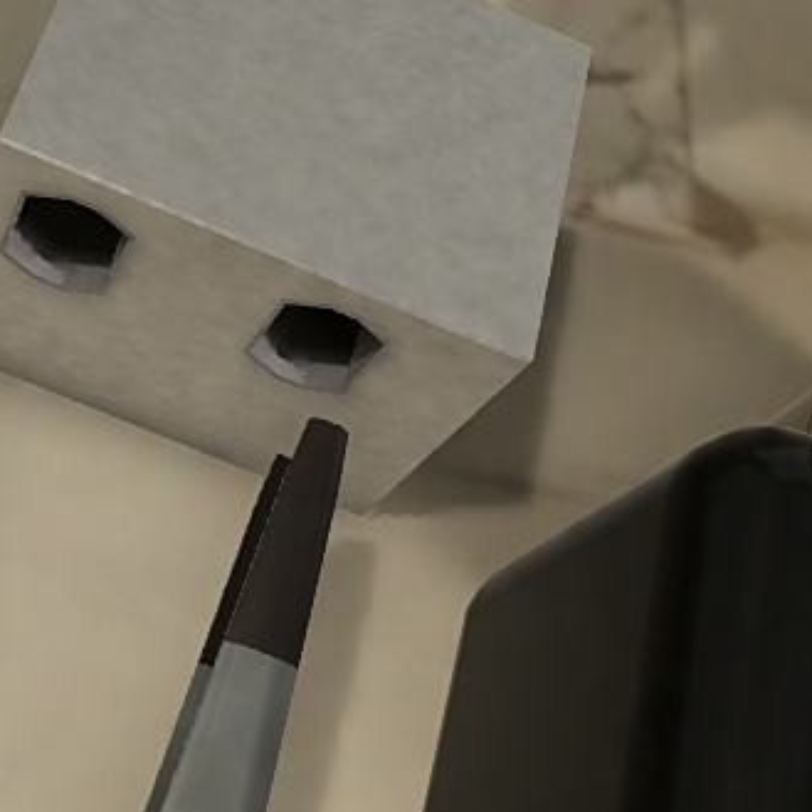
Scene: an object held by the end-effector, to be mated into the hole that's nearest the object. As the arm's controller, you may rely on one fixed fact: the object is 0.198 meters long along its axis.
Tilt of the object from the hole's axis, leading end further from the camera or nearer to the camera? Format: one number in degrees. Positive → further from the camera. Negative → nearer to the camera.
-3
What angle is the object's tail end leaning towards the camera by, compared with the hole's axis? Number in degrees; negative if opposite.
-3
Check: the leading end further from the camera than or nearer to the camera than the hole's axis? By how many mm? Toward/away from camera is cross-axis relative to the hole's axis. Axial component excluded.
0.2 mm further
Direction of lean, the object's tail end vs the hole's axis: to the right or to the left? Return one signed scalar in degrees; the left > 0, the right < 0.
1
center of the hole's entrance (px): [315, 348]
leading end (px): [310, 444]
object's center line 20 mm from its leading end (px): [269, 589]
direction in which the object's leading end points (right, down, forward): [0.29, -0.83, 0.48]
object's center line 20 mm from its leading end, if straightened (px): [272, 586]
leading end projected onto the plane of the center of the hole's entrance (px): [335, 354]
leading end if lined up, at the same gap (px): [290, 438]
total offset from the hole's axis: 2.7 mm
